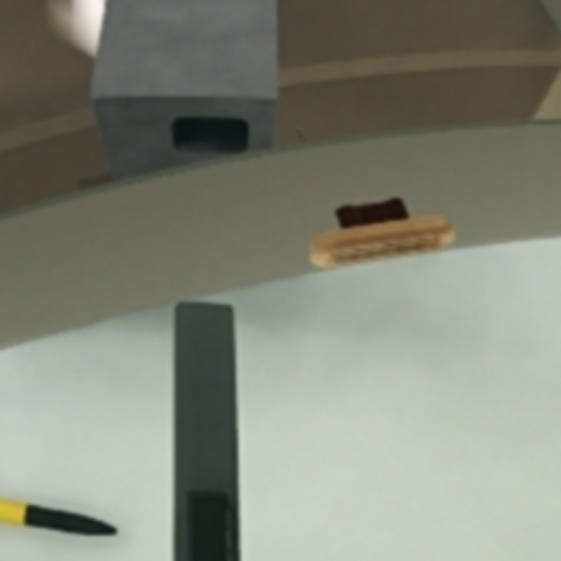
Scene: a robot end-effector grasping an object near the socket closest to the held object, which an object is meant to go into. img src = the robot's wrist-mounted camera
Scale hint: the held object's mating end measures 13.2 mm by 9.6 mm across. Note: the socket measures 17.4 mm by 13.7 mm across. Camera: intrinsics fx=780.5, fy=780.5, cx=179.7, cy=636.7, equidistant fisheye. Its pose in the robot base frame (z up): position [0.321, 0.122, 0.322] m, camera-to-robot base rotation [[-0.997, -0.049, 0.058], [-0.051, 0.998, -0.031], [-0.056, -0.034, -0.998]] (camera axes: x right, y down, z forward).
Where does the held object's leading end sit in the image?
[202, 309]
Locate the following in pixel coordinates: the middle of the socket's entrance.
[210, 135]
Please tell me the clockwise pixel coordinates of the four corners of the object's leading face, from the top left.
[174, 297], [235, 299], [229, 320], [172, 318]
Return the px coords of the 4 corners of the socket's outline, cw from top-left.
[170, 117], [249, 118], [248, 154], [173, 152]
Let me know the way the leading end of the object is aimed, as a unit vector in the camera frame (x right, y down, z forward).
[0.00, -0.99, 0.11]
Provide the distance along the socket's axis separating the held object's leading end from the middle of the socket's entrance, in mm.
41.8
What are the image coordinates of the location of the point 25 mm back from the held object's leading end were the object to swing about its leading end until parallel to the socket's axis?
[197, 415]
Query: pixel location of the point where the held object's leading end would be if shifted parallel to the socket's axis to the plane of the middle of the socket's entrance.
[210, 159]
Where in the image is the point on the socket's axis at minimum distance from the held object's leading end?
[202, 289]
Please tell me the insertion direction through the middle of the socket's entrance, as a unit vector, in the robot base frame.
[0.00, -1.00, 0.00]
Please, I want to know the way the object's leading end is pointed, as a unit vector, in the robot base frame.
[0.06, -1.00, -0.08]
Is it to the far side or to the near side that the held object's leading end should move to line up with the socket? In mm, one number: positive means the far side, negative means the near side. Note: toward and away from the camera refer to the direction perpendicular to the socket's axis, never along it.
-9.5
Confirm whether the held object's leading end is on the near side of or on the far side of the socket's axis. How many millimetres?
9.5 mm to the far side
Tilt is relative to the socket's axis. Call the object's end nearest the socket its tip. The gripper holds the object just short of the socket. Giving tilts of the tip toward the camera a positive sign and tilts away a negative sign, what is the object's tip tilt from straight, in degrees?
-5°
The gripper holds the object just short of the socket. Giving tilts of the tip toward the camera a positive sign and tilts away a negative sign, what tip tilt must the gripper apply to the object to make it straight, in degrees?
+5°
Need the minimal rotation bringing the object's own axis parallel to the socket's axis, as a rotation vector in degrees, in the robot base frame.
[-5, 0, -3]
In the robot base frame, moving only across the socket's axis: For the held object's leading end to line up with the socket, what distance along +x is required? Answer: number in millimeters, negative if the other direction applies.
-0.3
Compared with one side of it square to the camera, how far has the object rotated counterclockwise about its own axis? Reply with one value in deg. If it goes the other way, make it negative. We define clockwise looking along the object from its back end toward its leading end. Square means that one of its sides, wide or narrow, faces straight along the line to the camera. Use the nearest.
-5
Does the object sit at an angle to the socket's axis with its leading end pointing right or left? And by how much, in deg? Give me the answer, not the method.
3° left
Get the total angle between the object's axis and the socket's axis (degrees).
6
